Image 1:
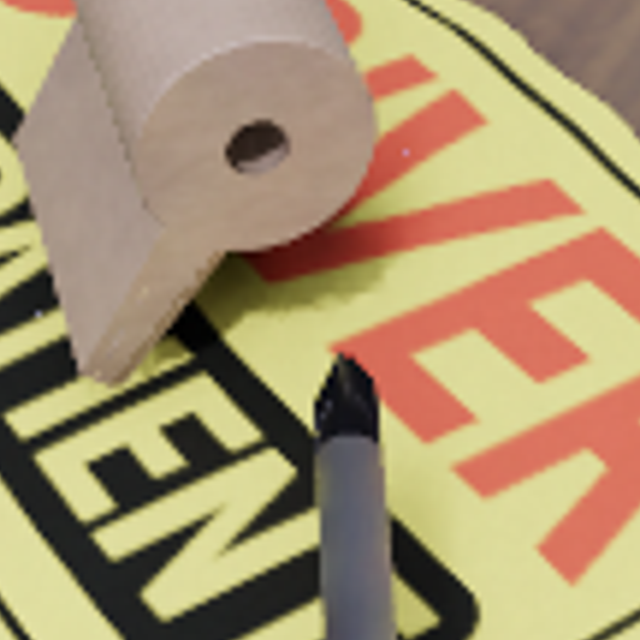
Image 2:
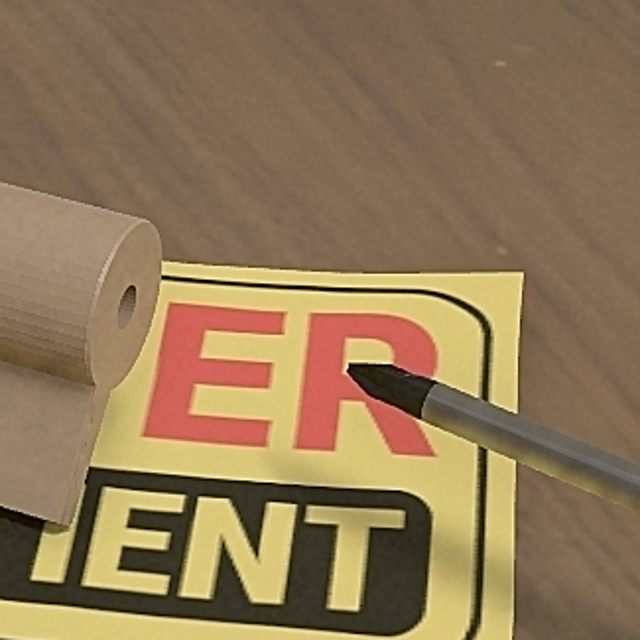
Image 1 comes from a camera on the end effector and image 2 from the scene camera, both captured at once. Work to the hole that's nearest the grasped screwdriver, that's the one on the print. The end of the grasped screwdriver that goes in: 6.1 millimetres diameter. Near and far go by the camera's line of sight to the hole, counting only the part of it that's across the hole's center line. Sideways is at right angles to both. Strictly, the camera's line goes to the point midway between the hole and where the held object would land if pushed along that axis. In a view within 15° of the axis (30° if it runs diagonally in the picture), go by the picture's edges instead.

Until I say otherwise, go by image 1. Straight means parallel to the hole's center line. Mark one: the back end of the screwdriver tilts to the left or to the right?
left
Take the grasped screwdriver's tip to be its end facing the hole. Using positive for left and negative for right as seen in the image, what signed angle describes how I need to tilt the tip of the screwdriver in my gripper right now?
12°
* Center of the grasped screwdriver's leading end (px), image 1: (343, 358)
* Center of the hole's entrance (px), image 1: (257, 148)
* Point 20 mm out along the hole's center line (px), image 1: (306, 264)
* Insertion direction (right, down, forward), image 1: [-0.21, -0.59, 0.78]
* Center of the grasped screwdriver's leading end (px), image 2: (349, 367)
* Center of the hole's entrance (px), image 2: (126, 306)
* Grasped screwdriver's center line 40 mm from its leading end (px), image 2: (596, 471)
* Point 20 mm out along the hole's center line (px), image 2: (253, 341)
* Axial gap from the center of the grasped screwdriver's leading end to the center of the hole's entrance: 34.7 mm
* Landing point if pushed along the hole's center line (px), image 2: (126, 307)
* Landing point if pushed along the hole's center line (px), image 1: (254, 148)
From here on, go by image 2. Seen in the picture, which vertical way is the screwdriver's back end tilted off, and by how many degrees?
Down, 7°
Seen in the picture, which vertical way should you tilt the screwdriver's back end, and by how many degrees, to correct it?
Up, 7°
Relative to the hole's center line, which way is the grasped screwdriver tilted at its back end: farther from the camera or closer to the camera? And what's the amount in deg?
Closer, 11°
